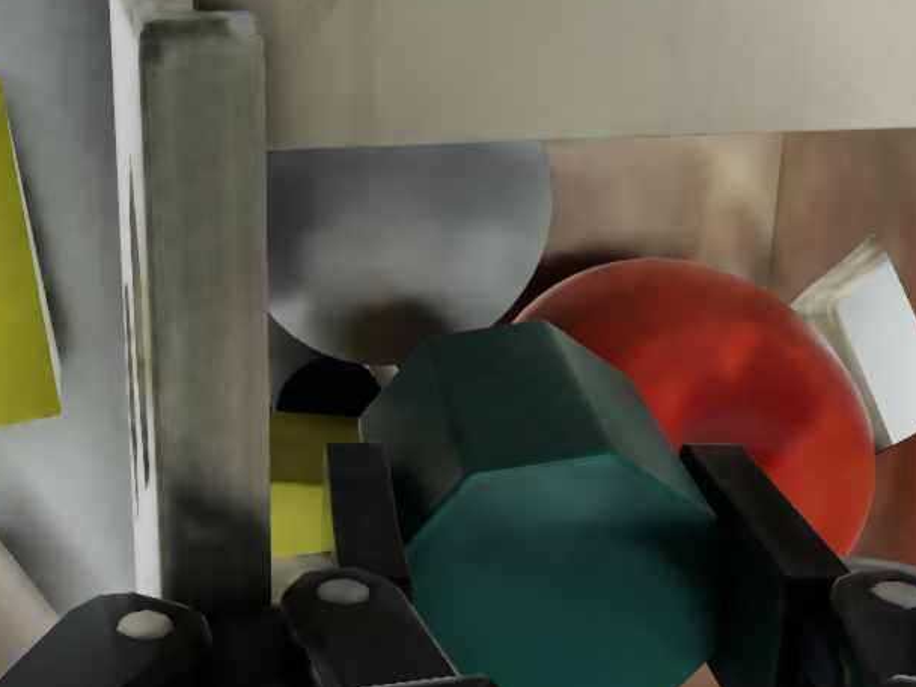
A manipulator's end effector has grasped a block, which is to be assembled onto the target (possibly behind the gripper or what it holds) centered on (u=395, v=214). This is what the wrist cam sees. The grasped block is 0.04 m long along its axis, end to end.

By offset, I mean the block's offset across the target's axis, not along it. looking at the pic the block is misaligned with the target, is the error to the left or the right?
to the right
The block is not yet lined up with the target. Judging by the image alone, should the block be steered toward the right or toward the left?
Toward the left
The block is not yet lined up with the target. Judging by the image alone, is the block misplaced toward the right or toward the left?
Toward the right
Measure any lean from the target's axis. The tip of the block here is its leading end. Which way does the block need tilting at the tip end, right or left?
Left
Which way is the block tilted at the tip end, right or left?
Right
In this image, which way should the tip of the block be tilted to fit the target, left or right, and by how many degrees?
Left, 8 degrees
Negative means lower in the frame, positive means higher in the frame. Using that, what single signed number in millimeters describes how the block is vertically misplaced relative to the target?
-26.6 mm
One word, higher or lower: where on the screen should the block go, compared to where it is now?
higher
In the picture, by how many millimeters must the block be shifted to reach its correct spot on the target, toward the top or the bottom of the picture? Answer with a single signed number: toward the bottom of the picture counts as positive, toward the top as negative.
-26.6 mm
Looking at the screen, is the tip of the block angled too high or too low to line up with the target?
Too high
